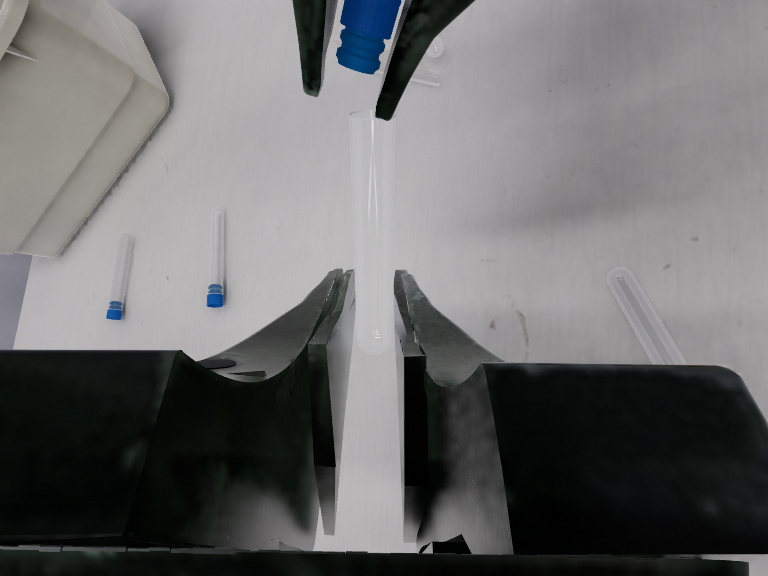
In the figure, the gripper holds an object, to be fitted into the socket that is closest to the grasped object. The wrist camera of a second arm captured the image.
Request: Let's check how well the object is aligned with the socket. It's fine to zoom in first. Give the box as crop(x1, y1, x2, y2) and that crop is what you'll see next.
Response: crop(300, 0, 480, 180)
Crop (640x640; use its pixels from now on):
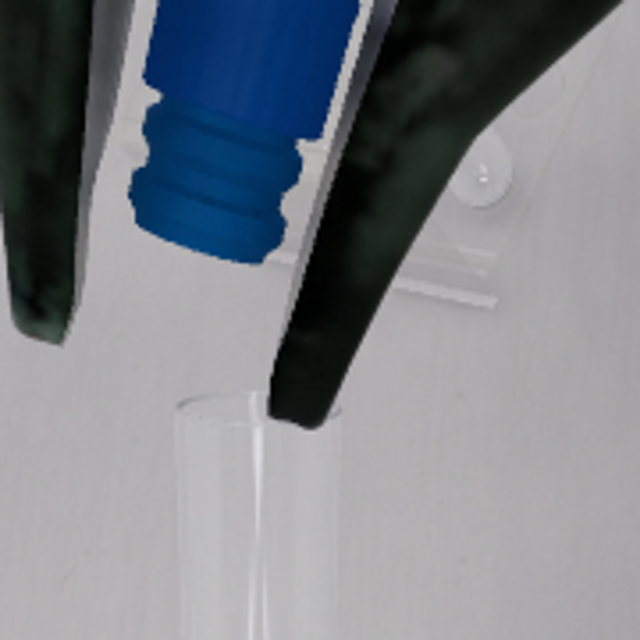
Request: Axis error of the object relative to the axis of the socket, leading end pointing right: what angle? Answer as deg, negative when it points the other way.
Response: -16
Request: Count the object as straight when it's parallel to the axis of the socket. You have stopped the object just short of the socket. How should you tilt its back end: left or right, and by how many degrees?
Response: Left, 16°
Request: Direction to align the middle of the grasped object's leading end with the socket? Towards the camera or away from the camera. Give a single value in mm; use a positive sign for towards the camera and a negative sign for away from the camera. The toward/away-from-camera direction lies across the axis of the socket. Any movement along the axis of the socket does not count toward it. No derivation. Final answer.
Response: 1.7
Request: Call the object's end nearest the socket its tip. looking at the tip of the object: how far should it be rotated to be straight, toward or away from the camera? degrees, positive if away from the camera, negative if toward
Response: -2°
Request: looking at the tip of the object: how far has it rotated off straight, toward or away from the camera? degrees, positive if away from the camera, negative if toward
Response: +2°
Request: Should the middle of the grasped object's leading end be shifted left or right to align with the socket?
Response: Right
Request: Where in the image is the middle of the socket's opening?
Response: [257, 406]
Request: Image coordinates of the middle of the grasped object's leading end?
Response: [199, 242]
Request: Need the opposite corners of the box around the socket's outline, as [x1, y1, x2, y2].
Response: [178, 391, 336, 422]
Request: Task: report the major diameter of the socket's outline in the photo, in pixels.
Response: 157
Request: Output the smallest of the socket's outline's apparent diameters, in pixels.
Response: 30
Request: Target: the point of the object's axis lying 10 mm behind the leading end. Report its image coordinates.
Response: [238, 83]
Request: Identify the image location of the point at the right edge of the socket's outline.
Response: [337, 406]
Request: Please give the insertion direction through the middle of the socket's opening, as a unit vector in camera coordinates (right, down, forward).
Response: [-0.01, 0.86, 0.51]
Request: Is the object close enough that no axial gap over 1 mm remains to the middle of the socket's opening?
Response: No
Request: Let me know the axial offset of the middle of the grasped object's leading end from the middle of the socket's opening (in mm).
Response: 10.5
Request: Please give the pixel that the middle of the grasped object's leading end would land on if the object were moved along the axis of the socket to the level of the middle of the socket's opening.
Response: [203, 402]
